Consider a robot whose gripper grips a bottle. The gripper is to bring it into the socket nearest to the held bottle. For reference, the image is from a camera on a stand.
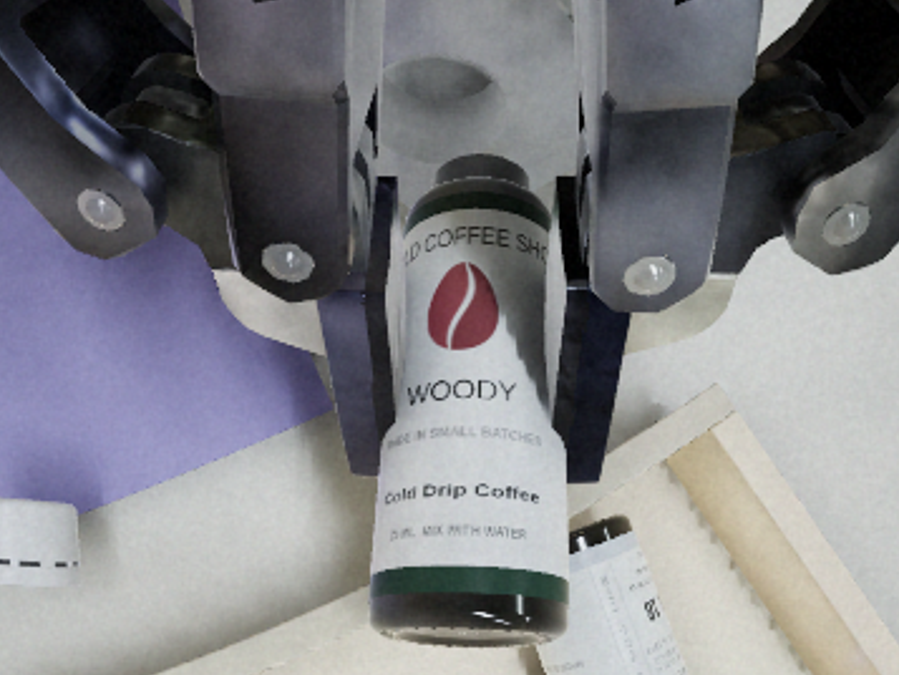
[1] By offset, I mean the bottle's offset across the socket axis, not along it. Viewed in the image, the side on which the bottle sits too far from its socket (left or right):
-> Right

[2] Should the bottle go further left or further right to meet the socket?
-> left

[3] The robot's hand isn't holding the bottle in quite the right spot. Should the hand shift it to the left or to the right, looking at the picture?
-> It should shift it to the left.

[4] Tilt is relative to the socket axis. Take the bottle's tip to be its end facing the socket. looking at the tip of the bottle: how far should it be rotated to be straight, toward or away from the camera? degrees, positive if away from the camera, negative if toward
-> +3°

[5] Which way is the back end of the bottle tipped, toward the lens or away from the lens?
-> Away from the lens

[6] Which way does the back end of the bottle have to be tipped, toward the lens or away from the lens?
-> Toward the lens

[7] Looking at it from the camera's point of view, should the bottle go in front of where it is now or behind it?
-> front
